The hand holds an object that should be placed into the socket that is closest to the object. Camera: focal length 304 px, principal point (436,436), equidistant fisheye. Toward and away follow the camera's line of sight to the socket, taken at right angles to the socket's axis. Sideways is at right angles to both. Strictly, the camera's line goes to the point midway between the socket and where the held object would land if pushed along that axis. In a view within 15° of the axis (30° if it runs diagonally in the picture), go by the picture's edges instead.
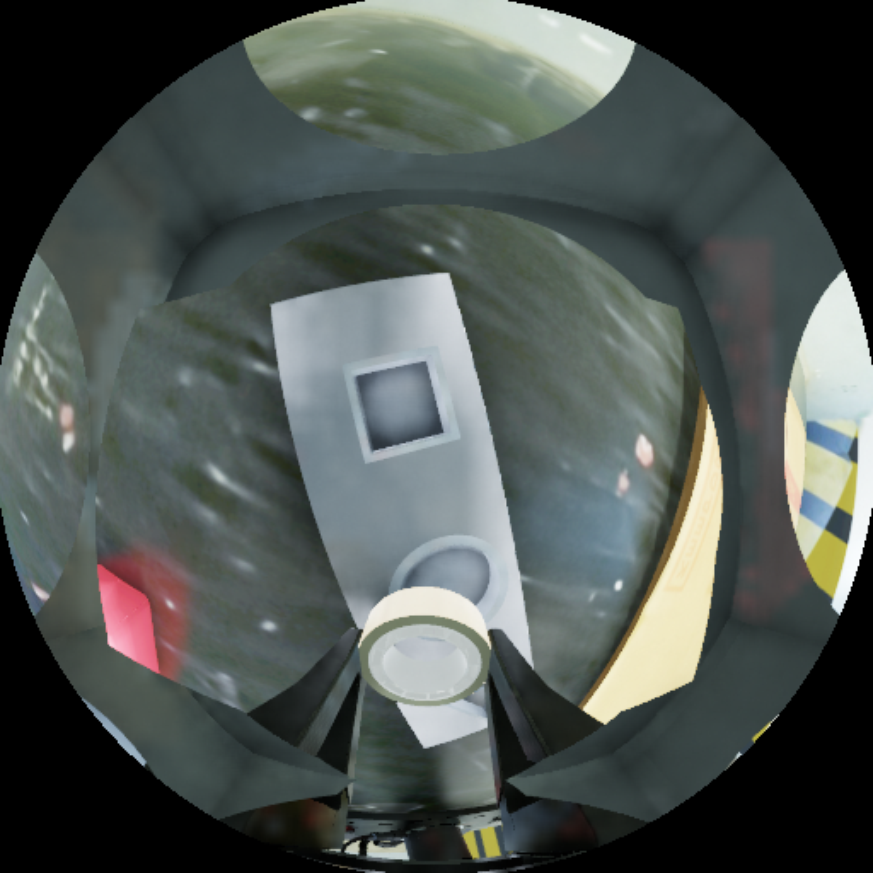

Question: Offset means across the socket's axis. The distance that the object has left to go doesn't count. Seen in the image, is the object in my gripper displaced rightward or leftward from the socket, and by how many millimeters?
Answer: Leftward, 16.2 mm

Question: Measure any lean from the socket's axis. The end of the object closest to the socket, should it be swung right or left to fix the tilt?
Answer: It should be swung left.

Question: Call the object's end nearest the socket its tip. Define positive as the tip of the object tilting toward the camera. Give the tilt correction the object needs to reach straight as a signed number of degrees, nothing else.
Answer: 5

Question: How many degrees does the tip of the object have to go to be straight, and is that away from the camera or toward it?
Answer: 5°, toward the camera
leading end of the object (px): (425,635)
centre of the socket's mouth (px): (451,593)
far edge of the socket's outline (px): (468,628)
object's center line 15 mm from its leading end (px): (424,662)
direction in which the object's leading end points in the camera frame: [-0.01, 0.01, 1.00]
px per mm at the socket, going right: 2.4
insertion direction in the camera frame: [-0.24, 0.00, 0.97]
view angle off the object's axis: 37°
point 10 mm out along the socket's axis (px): (459,604)
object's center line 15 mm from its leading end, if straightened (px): (436,661)
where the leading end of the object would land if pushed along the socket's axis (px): (415,609)
